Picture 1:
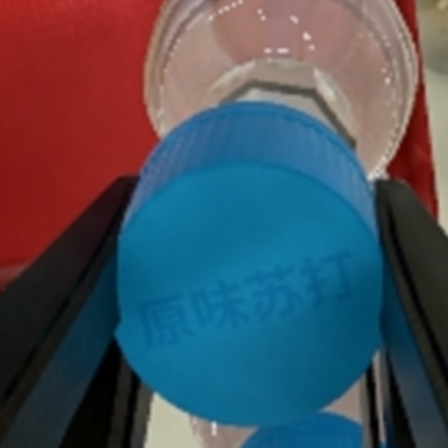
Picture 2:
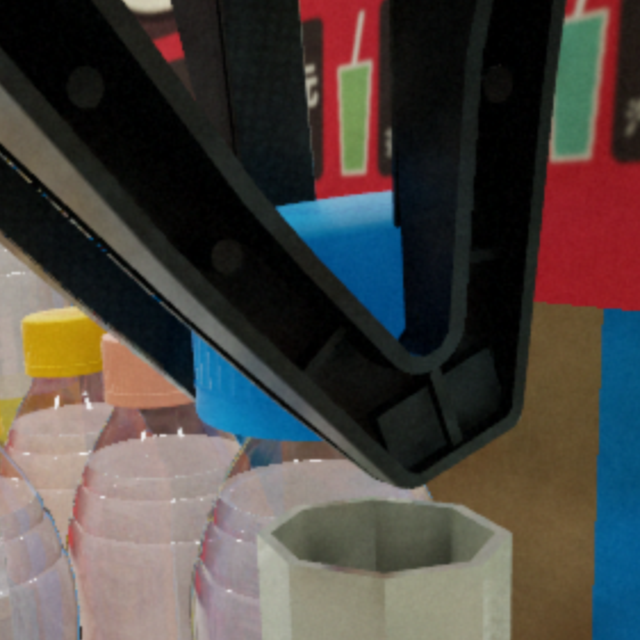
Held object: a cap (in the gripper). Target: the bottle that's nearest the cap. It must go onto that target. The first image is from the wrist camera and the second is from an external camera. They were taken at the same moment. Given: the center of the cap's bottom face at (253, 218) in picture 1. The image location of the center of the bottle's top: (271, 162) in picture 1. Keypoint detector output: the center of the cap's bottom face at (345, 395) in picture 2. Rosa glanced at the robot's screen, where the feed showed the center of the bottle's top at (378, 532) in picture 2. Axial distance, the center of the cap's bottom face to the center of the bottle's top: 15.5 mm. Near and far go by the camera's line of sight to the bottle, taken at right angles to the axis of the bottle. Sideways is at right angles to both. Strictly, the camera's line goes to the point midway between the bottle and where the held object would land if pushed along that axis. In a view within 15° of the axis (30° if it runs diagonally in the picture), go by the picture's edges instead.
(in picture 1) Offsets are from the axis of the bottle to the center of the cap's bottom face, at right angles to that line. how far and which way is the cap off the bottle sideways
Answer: 1.6 mm left
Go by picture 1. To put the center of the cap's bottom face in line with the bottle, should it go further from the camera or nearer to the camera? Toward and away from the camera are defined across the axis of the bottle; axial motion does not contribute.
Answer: nearer
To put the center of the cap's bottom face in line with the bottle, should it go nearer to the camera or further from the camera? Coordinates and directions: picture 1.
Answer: nearer
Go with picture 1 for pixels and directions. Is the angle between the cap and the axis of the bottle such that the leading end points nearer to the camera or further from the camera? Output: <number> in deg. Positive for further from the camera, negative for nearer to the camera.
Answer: -2
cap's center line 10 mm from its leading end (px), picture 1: (250, 256)
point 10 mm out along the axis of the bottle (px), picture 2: (376, 445)
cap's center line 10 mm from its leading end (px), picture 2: (339, 303)
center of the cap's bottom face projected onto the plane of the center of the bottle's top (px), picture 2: (349, 531)
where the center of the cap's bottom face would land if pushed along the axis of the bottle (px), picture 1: (258, 177)
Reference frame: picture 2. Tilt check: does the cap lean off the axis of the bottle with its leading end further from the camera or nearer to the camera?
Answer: further
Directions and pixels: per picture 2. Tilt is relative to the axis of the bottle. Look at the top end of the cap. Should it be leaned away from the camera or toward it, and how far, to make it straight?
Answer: Away from the camera, 2 degrees
